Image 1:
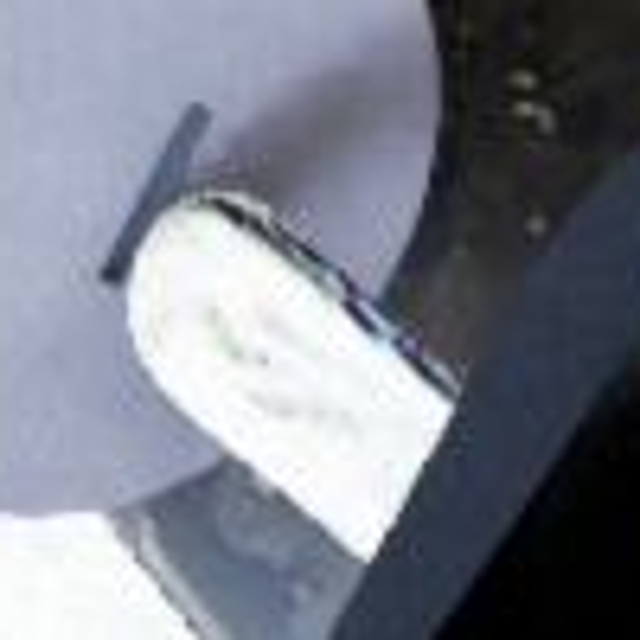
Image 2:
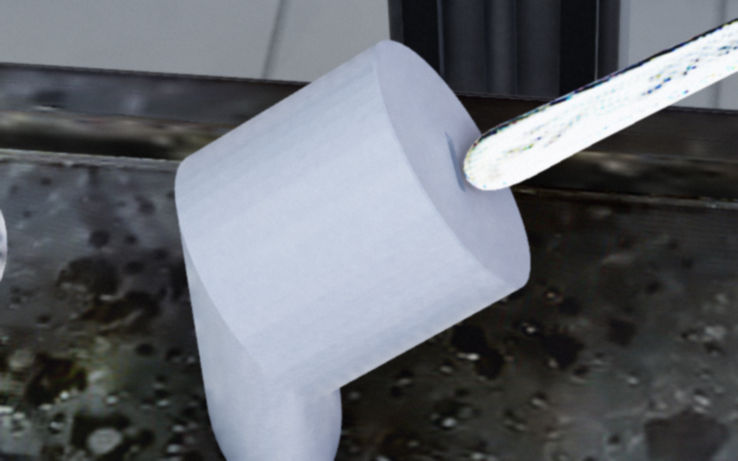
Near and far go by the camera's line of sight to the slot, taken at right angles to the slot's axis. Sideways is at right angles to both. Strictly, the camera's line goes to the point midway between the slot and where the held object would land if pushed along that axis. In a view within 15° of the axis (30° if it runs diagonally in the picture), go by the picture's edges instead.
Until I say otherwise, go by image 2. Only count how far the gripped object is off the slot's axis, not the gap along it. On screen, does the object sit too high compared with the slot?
No

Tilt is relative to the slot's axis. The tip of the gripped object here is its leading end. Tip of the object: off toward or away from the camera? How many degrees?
Toward, 2°

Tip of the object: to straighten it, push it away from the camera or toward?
Away

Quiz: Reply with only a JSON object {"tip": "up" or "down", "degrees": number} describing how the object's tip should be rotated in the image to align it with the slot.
{"tip": "down", "degrees": 5}

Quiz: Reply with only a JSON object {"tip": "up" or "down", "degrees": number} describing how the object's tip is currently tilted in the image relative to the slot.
{"tip": "up", "degrees": 5}

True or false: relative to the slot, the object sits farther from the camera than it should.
False

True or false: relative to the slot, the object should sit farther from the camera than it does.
True

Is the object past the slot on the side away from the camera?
No
